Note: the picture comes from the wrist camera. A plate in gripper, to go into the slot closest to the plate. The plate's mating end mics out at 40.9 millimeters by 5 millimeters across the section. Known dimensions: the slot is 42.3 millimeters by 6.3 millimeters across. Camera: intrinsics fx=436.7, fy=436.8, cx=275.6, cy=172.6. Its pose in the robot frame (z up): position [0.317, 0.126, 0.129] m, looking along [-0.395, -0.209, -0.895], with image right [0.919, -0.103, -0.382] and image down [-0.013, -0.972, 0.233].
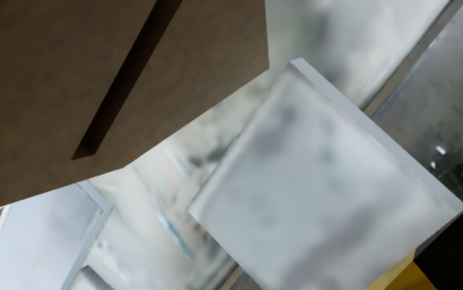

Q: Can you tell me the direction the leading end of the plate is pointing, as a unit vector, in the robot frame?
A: [-0.70, 0.72, -0.02]
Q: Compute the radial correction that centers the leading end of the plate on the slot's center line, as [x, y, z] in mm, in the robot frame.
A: [-0.7, -0.7, 8.2]
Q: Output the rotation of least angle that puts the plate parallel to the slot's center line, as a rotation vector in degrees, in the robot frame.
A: [1, 1, 0]
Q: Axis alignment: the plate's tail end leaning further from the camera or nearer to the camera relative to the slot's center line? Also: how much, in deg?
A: 0.6 degrees nearer
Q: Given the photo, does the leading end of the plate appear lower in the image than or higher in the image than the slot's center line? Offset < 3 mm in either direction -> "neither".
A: higher
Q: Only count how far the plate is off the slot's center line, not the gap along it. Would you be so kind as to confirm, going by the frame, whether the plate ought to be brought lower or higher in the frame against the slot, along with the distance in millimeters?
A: Lower, 4.8 mm
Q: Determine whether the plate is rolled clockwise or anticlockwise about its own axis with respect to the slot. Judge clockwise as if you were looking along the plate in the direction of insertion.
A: anticlockwise
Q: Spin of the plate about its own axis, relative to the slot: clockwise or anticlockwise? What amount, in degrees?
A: 9.8 degrees anticlockwise
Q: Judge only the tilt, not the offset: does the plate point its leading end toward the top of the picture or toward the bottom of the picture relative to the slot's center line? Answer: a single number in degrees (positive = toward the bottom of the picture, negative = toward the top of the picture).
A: -0.7
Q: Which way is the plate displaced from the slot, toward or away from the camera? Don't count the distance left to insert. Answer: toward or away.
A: away
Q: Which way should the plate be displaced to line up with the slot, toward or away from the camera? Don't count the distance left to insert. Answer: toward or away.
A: toward
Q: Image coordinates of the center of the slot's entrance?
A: (129, 74)
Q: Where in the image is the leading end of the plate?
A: (235, 140)
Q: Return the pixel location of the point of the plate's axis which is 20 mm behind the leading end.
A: (311, 215)
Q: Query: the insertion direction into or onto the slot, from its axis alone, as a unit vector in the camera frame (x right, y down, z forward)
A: [-0.72, -0.68, 0.13]
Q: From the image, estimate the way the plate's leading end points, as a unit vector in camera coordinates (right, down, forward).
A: [-0.71, -0.69, 0.14]
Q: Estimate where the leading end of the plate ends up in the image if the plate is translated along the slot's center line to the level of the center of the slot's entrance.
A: (160, 68)
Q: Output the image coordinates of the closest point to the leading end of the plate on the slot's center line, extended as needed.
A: (210, 152)
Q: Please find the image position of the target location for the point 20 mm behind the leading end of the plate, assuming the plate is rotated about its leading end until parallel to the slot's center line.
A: (312, 214)
